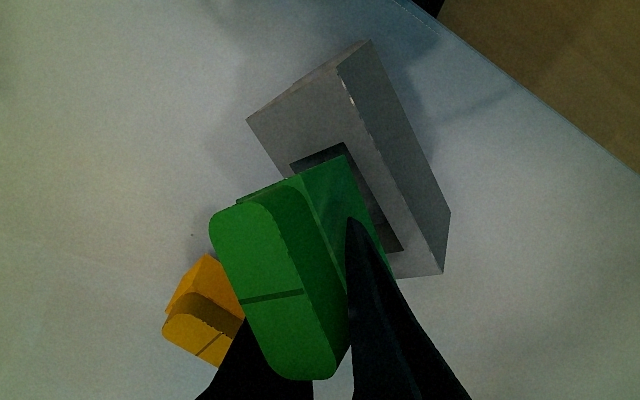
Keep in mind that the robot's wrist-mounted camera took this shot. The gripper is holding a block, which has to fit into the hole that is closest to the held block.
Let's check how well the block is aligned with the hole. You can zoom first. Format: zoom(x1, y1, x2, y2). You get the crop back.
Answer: zoom(140, 10, 530, 400)
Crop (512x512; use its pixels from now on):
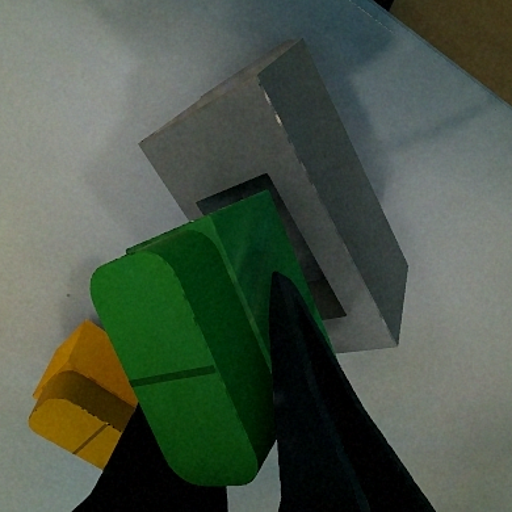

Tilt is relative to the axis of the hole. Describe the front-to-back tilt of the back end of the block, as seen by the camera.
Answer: Leaning toward the camera

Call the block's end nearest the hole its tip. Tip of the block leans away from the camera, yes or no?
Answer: Yes

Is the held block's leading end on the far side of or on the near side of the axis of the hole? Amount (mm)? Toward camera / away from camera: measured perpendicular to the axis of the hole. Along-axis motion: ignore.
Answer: 0.1 mm to the far side

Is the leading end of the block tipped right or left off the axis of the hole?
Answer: right

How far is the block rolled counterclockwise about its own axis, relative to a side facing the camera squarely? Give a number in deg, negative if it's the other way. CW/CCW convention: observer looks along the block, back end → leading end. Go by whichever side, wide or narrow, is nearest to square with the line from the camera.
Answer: -24
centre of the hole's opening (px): (272, 260)
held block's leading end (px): (264, 288)
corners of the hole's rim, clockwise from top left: (195, 202), (267, 172), (347, 316), (276, 327)
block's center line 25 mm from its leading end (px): (231, 319)
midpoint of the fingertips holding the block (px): (239, 289)
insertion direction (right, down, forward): [0.37, -0.56, 0.74]
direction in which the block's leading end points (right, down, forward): [0.44, -0.28, 0.85]
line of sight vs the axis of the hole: 41°
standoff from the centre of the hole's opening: 14.9 mm
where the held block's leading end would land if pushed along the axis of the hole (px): (277, 263)
